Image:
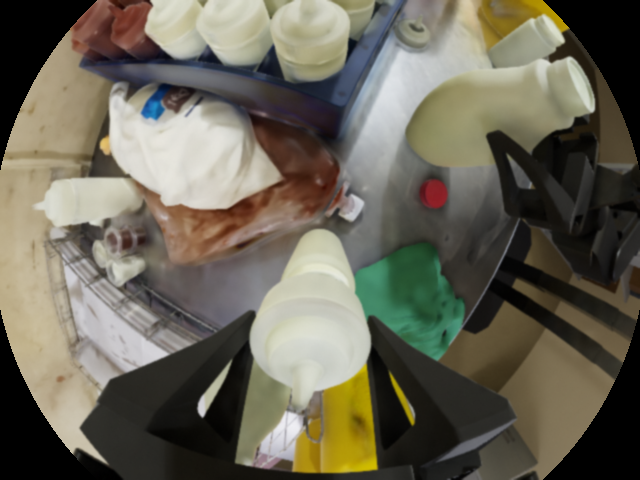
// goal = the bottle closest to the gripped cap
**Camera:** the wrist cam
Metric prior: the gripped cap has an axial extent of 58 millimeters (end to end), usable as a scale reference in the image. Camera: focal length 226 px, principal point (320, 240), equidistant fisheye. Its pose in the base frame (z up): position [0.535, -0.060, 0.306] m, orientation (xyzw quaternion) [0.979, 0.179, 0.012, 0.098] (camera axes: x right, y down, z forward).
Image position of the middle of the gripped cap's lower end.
(311, 322)
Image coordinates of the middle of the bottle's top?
(316, 306)
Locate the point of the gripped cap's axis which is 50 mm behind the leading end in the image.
(306, 398)
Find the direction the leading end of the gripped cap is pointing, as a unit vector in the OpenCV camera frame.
[0.00, -0.20, 0.98]
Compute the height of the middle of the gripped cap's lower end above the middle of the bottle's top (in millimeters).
31.7 mm
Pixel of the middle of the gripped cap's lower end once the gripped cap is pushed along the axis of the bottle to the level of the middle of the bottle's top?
(313, 296)
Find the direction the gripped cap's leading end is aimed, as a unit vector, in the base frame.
[-0.01, 0.00, -1.00]
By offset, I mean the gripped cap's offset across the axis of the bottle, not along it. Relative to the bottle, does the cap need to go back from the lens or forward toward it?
Back from the lens, 7.4 mm.
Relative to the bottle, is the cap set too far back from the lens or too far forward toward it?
Too far forward toward the lens, 7.4 mm.
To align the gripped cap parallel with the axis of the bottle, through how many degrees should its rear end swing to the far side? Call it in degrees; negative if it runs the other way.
0
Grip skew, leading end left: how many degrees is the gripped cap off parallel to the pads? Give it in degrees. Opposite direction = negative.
0
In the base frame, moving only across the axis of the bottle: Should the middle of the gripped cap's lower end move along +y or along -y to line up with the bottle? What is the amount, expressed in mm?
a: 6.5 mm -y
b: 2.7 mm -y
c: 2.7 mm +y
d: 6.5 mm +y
a
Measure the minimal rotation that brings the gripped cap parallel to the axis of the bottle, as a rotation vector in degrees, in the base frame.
[0, 0, 0]
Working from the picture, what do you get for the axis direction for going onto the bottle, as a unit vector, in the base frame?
[0.00, 0.00, -1.00]
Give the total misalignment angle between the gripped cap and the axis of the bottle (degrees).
1°
